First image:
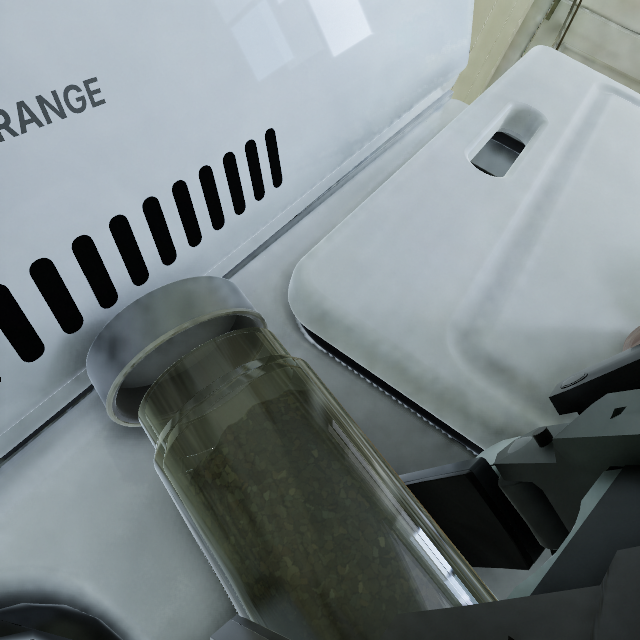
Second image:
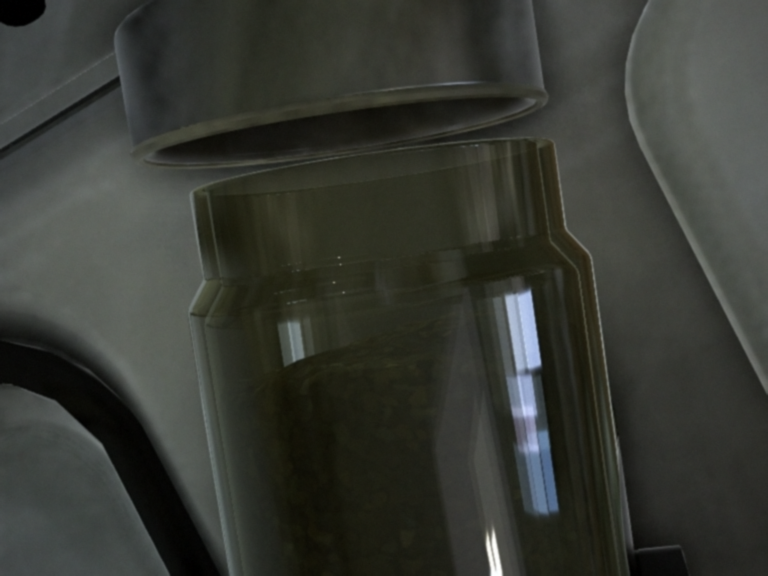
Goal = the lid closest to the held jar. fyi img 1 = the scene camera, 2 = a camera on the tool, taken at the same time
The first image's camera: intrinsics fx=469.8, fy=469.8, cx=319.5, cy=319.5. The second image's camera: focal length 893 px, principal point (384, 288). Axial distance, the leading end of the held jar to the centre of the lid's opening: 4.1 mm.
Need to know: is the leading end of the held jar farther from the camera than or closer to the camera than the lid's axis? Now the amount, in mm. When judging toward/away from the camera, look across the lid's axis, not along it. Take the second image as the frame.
Farther, 0.1 mm
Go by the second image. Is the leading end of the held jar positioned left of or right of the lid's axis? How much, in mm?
Right, 2.9 mm
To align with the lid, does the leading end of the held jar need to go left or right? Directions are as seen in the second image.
Left
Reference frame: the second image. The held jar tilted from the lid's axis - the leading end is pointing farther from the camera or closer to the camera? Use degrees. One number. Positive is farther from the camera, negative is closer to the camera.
+1
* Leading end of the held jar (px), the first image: (211, 379)
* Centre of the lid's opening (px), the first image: (194, 371)
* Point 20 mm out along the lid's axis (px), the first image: (235, 432)
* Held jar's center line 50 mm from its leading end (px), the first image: (327, 547)
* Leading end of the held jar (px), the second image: (371, 167)
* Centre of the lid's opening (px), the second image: (339, 135)
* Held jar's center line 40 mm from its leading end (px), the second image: (423, 516)
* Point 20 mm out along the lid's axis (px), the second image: (367, 312)
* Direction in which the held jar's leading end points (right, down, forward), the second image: [-0.15, -0.99, -0.06]
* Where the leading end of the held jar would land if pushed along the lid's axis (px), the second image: (365, 131)
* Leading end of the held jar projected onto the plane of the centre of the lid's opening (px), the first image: (203, 367)
